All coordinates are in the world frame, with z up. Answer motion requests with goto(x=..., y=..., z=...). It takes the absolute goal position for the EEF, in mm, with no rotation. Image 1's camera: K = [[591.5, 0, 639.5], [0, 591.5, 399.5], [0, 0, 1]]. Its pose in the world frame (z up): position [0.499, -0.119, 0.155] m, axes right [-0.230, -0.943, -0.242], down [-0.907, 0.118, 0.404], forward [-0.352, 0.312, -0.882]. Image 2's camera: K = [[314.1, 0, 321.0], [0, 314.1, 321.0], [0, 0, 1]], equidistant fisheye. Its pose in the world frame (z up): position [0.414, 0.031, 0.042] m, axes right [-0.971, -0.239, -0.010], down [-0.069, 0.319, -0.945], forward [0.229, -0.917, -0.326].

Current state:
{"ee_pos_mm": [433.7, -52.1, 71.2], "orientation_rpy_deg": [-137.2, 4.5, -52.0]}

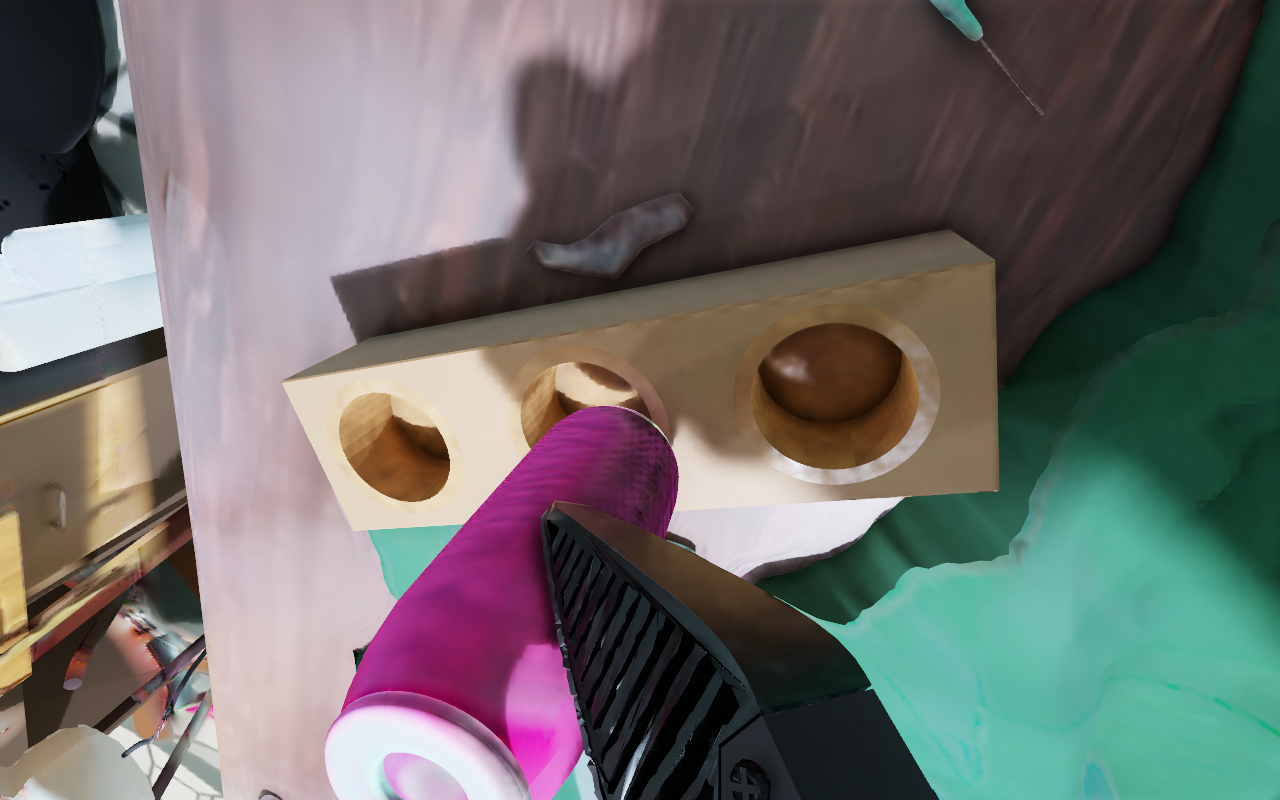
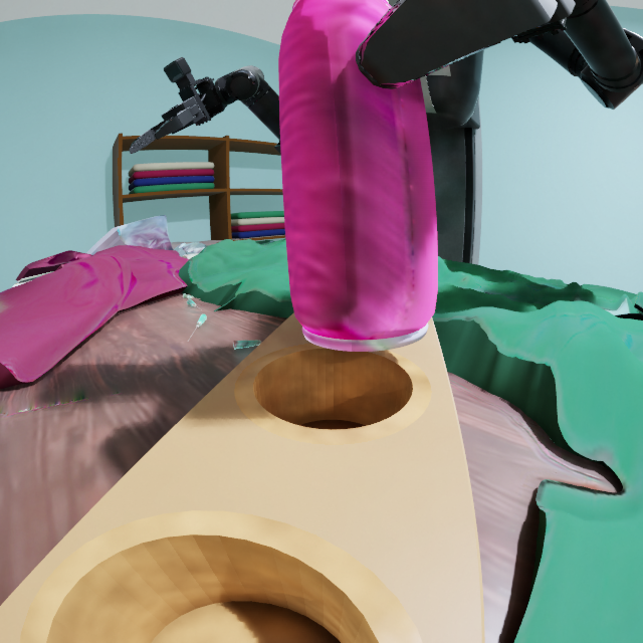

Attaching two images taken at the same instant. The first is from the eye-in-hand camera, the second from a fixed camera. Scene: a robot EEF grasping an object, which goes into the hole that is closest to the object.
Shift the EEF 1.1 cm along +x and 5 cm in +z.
goto(x=444.7, y=-52.1, z=121.2)

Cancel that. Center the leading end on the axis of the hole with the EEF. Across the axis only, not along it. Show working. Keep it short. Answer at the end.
Now at [433.7, -52.1, 71.2]
Move by [7.2, 11.6, 0.0]
x: 433.7 + 7.2 = 440.9
y: -52.1 + 11.6 = -40.5
z: 71.2 + 0.0 = 71.2
Final answer: goto(x=440.9, y=-40.5, z=71.2)
